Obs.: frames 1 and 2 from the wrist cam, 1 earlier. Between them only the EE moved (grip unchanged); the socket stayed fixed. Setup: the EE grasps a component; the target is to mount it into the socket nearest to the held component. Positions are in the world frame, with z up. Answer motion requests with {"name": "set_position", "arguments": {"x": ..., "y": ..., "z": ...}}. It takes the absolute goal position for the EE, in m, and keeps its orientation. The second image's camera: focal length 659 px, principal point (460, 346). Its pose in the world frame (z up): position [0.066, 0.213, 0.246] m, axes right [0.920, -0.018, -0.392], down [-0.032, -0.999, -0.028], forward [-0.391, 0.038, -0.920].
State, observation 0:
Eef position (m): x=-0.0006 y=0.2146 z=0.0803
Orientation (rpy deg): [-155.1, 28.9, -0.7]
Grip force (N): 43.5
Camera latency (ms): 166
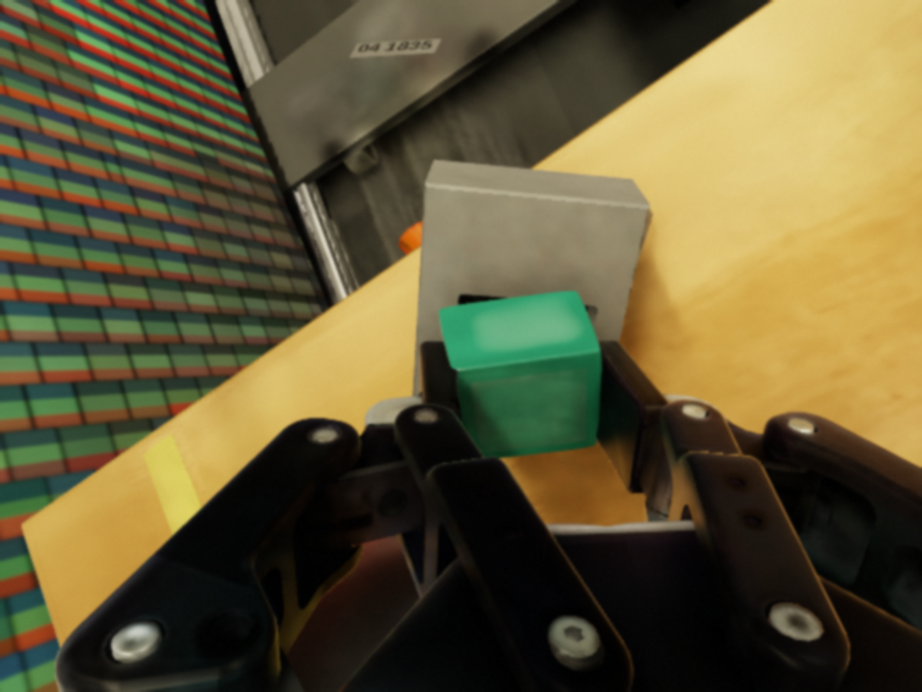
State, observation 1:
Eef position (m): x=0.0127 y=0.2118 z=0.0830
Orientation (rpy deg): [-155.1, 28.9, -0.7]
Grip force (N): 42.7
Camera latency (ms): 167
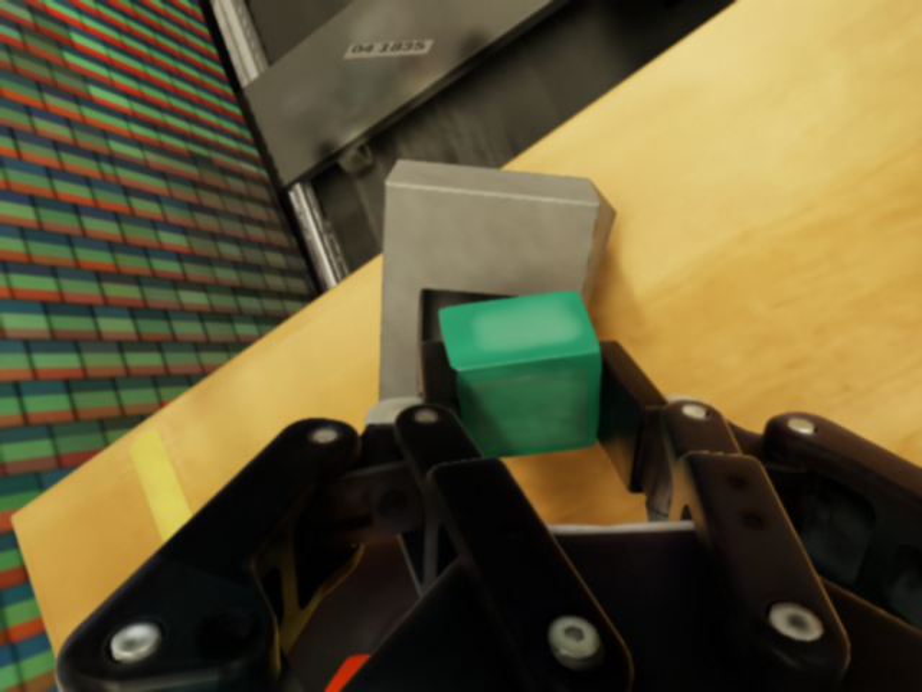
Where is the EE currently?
x=0.0127 y=0.2118 z=0.0830
